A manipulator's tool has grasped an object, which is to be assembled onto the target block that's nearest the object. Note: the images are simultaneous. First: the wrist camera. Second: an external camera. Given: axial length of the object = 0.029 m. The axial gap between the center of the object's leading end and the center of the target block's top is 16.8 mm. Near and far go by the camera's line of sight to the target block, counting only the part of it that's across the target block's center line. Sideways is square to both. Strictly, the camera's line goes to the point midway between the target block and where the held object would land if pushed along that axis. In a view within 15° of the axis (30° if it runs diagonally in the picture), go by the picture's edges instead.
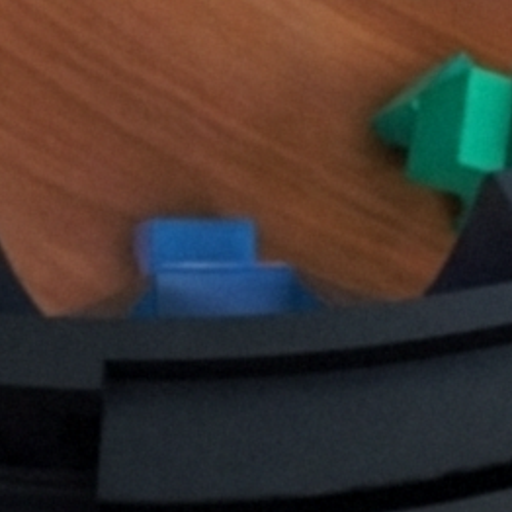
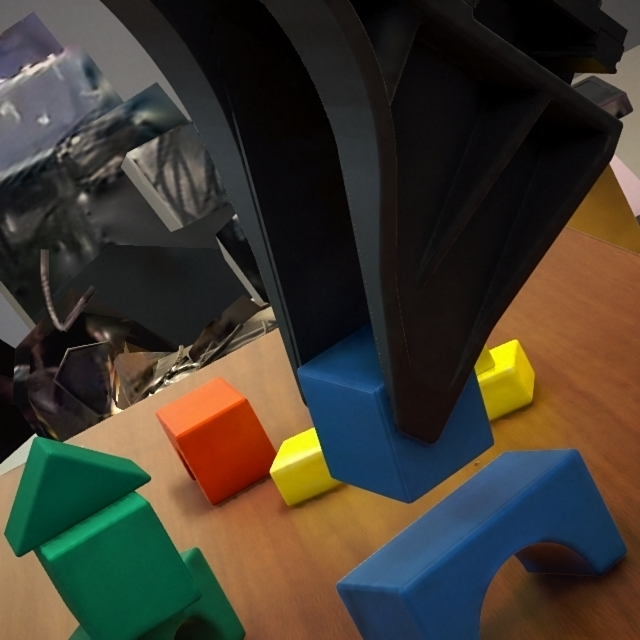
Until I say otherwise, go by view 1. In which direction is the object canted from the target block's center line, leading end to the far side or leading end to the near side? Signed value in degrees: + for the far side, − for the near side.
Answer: 14
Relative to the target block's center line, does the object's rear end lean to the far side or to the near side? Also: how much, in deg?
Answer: near side, 14°
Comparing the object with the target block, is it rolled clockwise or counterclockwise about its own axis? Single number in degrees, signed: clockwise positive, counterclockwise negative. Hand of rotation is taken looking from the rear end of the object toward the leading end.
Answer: 0
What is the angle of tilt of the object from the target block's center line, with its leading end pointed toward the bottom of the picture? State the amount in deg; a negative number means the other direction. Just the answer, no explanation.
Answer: -7
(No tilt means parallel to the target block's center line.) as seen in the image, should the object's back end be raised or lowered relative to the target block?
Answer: it should be raised.
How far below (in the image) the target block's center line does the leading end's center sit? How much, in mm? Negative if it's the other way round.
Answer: -4
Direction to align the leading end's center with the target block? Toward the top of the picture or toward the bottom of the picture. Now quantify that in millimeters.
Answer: down, 4 mm
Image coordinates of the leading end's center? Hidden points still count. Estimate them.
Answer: (223, 319)
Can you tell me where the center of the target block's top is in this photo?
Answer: (205, 329)
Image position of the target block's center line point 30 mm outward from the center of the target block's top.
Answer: (240, 339)
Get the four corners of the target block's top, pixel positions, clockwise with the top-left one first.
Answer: (151, 218), (256, 218), (260, 432), (152, 439)
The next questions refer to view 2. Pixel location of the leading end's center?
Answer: (412, 461)
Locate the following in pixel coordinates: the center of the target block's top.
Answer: (456, 514)
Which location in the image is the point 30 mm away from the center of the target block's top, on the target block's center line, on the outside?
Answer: (398, 404)
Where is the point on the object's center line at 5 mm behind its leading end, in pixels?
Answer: (407, 443)
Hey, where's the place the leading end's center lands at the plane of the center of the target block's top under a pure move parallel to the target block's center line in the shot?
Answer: (444, 523)
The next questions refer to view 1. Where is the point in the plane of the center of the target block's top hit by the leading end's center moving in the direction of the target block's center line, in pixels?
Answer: (205, 315)
